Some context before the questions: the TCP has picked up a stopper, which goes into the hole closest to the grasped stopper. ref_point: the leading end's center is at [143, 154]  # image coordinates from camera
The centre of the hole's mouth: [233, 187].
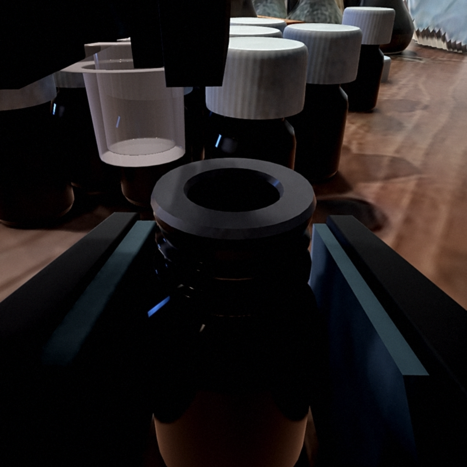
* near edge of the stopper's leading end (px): [139, 167]
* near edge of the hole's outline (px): [239, 210]
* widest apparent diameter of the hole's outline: 95 px
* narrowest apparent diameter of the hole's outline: 41 px
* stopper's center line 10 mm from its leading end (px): [133, 64]
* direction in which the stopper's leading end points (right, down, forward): [0.02, 0.89, 0.45]
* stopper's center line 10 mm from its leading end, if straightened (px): [134, 65]
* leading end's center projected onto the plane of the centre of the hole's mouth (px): [145, 174]
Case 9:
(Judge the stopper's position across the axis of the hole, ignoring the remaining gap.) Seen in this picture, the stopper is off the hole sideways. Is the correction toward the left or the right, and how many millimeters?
Toward the right, 10 mm
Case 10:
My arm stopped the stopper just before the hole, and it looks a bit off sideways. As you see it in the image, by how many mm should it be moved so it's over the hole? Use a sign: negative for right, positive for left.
-10 mm
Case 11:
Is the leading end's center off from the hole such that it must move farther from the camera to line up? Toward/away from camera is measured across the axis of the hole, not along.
no
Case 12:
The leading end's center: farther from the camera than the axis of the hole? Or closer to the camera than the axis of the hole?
farther
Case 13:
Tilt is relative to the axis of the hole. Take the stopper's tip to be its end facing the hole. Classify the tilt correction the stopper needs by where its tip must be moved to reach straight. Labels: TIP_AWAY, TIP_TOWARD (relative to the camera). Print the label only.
TIP_AWAY
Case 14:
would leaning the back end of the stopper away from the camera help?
no
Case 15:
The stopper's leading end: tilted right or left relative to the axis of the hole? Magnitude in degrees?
right, 1 deg
